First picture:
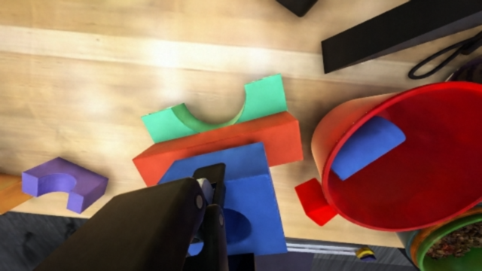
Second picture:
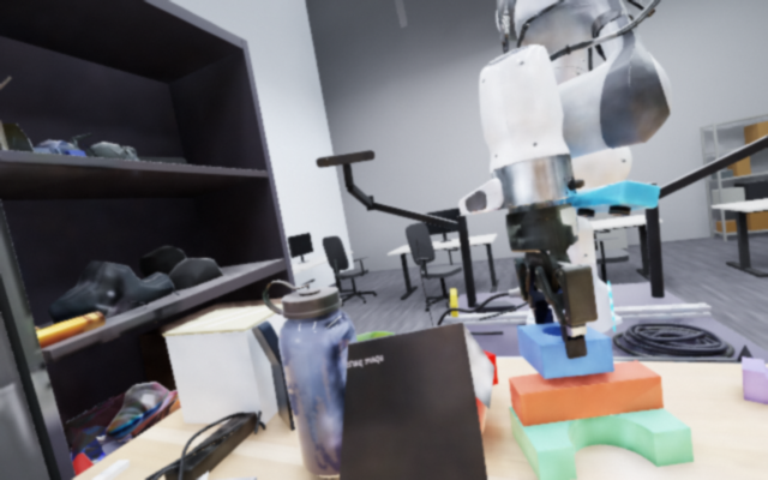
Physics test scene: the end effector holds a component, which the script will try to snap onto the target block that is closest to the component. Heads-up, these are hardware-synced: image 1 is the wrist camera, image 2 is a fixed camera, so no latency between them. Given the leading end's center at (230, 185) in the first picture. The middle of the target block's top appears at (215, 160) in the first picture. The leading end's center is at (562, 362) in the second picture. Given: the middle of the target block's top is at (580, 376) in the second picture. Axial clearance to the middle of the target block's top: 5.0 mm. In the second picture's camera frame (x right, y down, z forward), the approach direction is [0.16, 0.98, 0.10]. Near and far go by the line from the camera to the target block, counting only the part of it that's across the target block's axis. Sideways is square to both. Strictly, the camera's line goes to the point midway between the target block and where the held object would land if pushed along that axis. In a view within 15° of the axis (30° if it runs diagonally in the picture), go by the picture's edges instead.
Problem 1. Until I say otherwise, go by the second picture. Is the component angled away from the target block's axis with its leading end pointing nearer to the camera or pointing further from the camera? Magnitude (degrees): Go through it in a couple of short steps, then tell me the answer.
If it were straight, the component would be seen about 63° from end-on
It's seen about 68° from end-on
Its tail end leans 68 - 63 = 5° further from the camera, so its leading end points nearer to the camera
Answer: nearer, 5 degrees

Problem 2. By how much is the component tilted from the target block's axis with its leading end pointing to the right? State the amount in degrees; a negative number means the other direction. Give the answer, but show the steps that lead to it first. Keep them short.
Leading end at (562, 362)
30 mm back along its center line: (560, 337)
If it were straight, that would be at (560, 338)
The difference has a component of 0.0 px to the left
At about 0.94 px/mm, that's 0.0 / 0.94 = 0.0 mm
Its tail end leans asin(0.0 / 30) = 0° that way
Answer: 0

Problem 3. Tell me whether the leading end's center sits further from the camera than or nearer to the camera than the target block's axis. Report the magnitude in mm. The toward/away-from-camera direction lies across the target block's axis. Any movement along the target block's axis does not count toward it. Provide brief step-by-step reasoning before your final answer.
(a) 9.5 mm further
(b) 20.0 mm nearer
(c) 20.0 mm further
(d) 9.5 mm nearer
The second picture: leading end at (562, 362), target block at (580, 376)
The first picture: leading end at (230, 185), target block at (215, 160)
Let g be the gap along the axis, d the offset away from the second picture's camera, and s the offset to the right in the second picture
s ≈ -16.3 mm
In the second picture it looks 13.8 mm out along the axis: 0.88 g + 0.47 d + 0.01 s = 13.8
In the first picture it looks 16.6 mm out along the axis: 0.53 g + 0.83 d + 0.17 s = 16.6
Solving: g = 5.2 mm, d = 20.0 mm
Answer: c

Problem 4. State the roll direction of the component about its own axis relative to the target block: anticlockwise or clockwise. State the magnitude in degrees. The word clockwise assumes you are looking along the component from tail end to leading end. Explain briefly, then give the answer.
Across its leading end, its midline runs from (530, 365) to (594, 358)
Matched to the target block, that would run from (530, 365) to (594, 359)
So it's rolled about 0°
Answer: 0 degrees
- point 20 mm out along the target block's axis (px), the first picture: (210, 174)
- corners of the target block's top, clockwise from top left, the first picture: (130, 160), (298, 119), (304, 161), (149, 193)
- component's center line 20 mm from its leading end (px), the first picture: (227, 204)
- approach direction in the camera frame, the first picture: [0.03, -0.35, 0.94]
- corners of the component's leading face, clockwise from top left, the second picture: (519, 354), (578, 348), (615, 372), (544, 379)
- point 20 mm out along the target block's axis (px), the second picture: (578, 359)
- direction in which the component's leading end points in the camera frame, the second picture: [0.12, 0.99, 0.02]
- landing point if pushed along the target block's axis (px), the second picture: (563, 366)
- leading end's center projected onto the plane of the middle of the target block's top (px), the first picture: (230, 182)

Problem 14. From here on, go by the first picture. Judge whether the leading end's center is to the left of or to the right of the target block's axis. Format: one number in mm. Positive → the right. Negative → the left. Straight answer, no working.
17.9

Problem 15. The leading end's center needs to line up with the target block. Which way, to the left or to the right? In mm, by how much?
left, 17.9 mm
